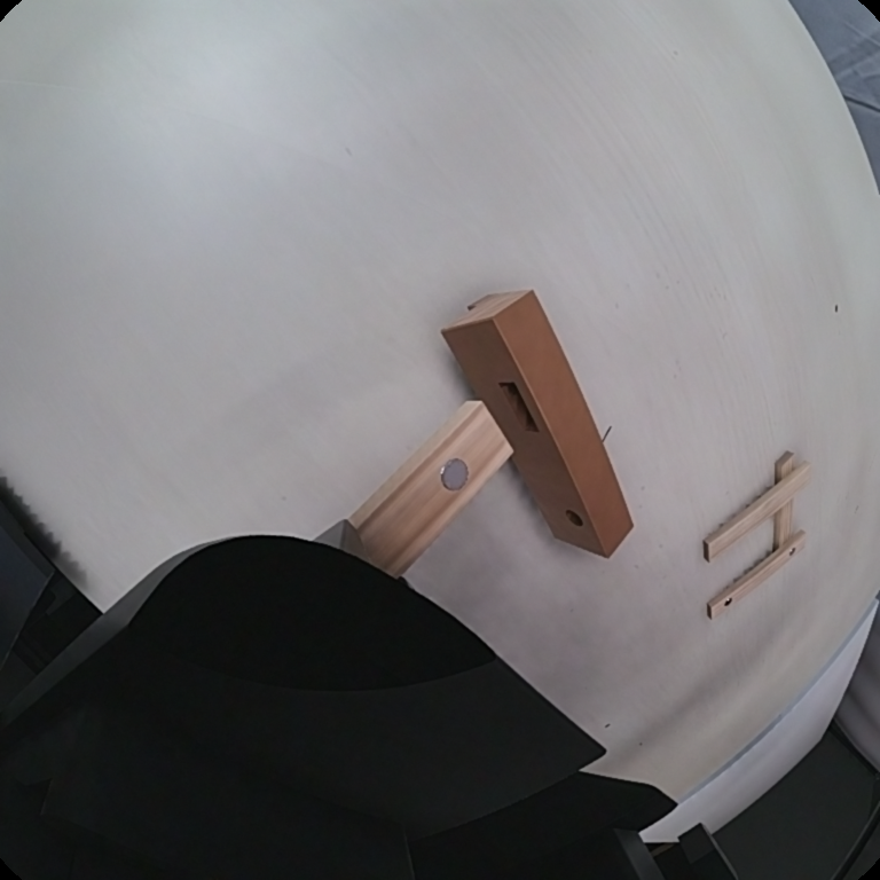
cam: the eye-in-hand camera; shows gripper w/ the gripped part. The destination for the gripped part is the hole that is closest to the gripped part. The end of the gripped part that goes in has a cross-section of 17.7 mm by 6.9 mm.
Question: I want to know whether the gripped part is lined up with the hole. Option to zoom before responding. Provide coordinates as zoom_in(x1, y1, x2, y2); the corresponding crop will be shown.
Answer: zoom_in(310, 230, 650, 570)
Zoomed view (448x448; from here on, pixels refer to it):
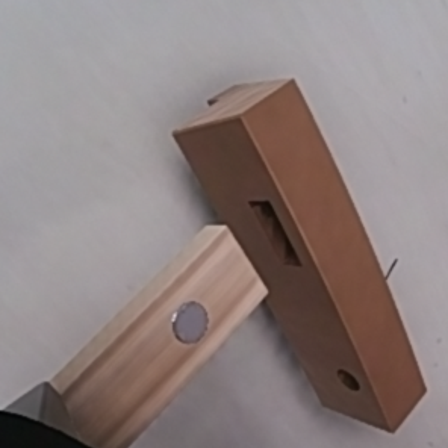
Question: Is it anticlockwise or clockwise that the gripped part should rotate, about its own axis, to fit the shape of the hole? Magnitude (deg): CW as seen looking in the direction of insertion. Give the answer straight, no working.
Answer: anticlockwise, 1 degree
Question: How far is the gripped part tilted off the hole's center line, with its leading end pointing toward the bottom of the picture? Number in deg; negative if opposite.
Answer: -5
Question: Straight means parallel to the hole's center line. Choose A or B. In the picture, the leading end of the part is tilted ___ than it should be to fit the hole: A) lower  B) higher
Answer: B
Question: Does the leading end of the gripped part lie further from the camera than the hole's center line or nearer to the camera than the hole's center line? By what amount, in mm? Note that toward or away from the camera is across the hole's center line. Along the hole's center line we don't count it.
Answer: nearer, 15.3 mm
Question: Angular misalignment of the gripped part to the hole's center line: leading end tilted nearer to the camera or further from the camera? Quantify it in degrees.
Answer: further, 2 degrees
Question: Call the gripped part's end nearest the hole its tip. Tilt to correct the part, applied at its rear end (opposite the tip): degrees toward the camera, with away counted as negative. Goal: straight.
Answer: -2°
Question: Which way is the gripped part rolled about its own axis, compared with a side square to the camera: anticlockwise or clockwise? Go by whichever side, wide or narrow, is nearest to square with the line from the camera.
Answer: clockwise
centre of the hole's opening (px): (275, 234)
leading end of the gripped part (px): (238, 258)
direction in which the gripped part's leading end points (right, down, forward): [0.66, -0.66, 0.36]
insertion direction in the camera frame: [0.73, -0.60, 0.33]
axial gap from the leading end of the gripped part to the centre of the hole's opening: 19.3 mm
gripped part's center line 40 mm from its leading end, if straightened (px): (85, 389)
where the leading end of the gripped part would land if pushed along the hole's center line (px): (298, 206)
